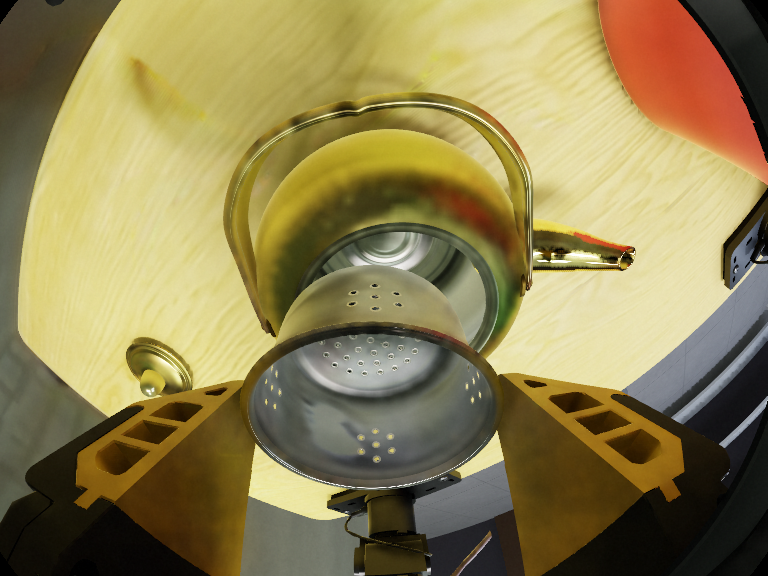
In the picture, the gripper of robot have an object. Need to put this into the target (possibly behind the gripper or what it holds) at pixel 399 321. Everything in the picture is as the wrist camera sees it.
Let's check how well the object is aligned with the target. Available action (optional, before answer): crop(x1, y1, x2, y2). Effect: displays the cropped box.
crop(200, 80, 600, 480)
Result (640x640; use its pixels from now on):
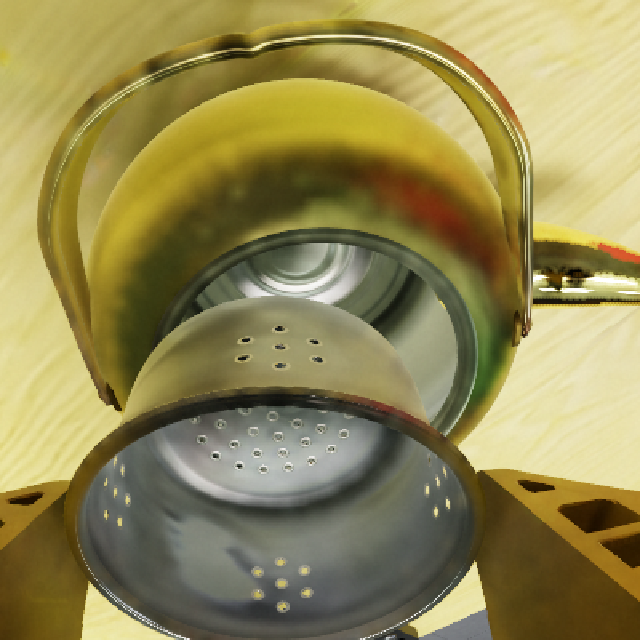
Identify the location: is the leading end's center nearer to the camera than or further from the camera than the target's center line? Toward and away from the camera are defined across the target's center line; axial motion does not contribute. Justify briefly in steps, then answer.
Leading end at (274, 415), target at (319, 386)
Gap along the axis ≈ 5.0 mm
Pushed straight in, it lands at (273, 401)
Its miss has a component of 10.8 px further from the camera
Scale that way ≈ 3.23 px/mm
Offset = 10.8 / 3.23 = 3.3 mm
So: further
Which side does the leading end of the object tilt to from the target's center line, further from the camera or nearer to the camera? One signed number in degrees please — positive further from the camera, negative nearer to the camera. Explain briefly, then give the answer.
If it were straight, the object would be seen about 41° from end-on
It's seen about 38° from end-on
Its rear end leans 41 - 38 = 3° nearer to the camera, so its leading end points further from the camera
So: 3
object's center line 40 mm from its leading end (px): (278, 552)
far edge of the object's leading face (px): (285, 502)
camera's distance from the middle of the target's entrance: 12.3 cm
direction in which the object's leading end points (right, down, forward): [-0.05, -0.48, 0.88]
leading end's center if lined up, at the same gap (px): (321, 399)
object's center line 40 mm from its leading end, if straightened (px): (280, 560)
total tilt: 4°
